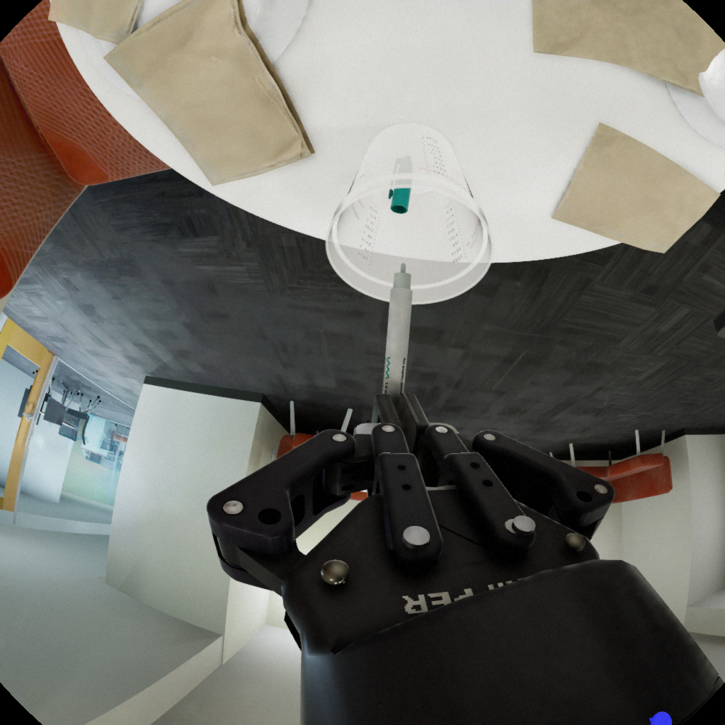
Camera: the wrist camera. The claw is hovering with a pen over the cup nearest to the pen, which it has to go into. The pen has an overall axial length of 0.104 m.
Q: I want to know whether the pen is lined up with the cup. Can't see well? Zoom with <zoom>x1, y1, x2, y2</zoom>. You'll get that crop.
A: <zoom>270, 30, 620, 380</zoom>
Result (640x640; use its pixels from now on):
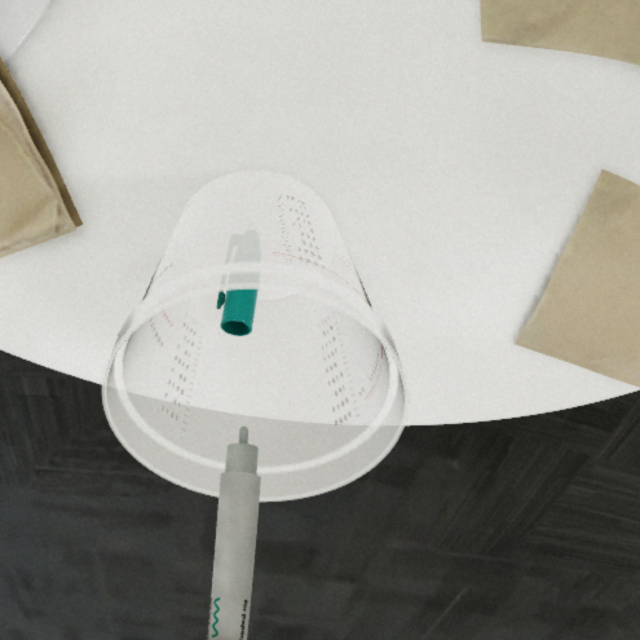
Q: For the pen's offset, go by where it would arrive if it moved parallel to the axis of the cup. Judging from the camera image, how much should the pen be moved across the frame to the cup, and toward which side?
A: 3.1 mm toward the right
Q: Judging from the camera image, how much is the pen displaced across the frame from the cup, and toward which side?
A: 3.1 mm toward the left
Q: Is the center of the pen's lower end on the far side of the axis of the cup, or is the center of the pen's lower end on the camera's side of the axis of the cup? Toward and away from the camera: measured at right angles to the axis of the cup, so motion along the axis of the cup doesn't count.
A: Camera's side
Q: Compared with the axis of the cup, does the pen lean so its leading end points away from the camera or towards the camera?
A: Towards
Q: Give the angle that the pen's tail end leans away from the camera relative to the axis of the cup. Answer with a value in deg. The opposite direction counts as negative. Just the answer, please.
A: 25
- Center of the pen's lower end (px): [244, 426]
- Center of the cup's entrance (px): [255, 412]
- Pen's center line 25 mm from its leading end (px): [238, 508]
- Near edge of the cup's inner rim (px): [259, 289]
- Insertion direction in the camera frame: [0.10, -0.90, 0.43]
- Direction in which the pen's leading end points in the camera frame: [0.09, -1.00, 0.00]
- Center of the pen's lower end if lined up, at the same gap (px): [254, 432]
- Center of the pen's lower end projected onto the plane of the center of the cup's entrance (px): [245, 405]
